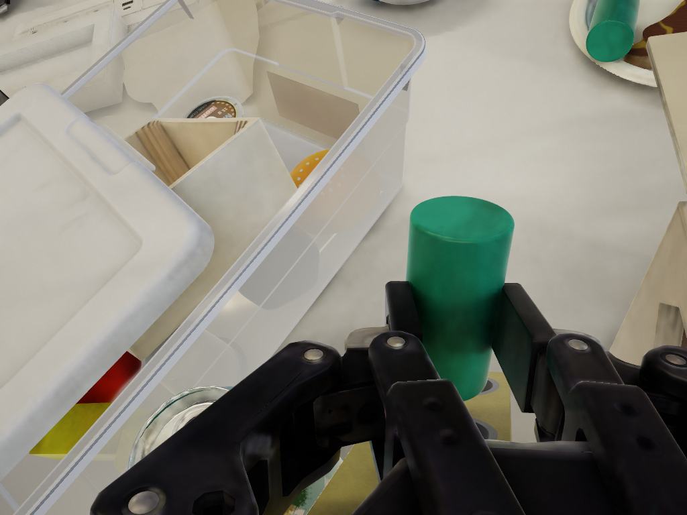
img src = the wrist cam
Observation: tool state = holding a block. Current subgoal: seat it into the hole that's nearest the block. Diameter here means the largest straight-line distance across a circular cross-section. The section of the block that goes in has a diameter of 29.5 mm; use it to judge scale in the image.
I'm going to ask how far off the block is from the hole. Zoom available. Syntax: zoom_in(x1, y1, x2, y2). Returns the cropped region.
zoom_in(240, 115, 640, 515)
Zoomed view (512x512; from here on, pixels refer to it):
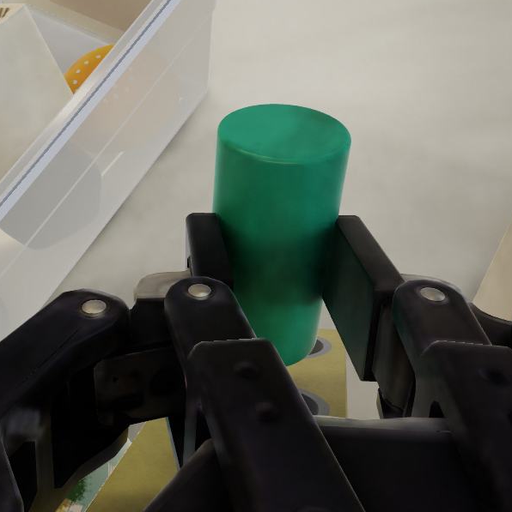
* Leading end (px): (259, 330)
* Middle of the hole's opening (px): (258, 405)
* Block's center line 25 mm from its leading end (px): (268, 254)
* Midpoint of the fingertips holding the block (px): (268, 247)
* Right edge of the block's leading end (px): (316, 335)
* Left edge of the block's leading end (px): (204, 325)
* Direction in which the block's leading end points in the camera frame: [0.01, 0.86, 0.51]
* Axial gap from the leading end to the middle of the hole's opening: 18.5 mm
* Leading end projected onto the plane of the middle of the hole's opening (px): (261, 398)
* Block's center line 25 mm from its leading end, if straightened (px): (257, 237)
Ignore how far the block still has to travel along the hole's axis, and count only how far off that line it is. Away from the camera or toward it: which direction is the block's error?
Away from the camera.
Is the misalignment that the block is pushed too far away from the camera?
Yes
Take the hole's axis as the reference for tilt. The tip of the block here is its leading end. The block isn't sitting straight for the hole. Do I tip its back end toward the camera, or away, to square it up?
Away
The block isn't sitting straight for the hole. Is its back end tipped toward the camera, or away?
Toward
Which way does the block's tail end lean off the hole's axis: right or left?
Right
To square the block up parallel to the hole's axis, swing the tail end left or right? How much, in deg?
5.7 degrees left
